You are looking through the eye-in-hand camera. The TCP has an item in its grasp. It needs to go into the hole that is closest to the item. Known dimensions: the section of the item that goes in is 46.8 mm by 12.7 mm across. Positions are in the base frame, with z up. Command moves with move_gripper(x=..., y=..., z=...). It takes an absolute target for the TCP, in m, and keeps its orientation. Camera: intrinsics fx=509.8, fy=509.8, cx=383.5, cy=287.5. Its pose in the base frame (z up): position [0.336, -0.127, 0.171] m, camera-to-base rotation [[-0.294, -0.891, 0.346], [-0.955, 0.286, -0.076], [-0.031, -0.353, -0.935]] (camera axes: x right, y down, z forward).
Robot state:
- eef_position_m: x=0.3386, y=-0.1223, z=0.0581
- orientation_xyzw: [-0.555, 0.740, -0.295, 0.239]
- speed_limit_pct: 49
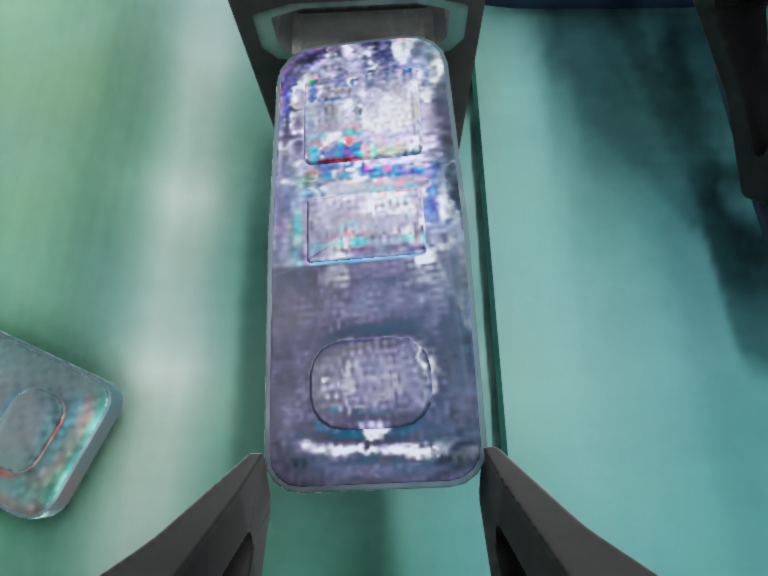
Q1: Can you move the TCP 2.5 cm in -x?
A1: move_gripper(x=0.3136, y=-0.1223, z=0.0581)

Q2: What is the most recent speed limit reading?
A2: 49%

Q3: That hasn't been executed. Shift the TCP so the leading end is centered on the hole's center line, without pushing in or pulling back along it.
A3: move_gripper(x=0.3386, y=-0.1222, z=0.0575)
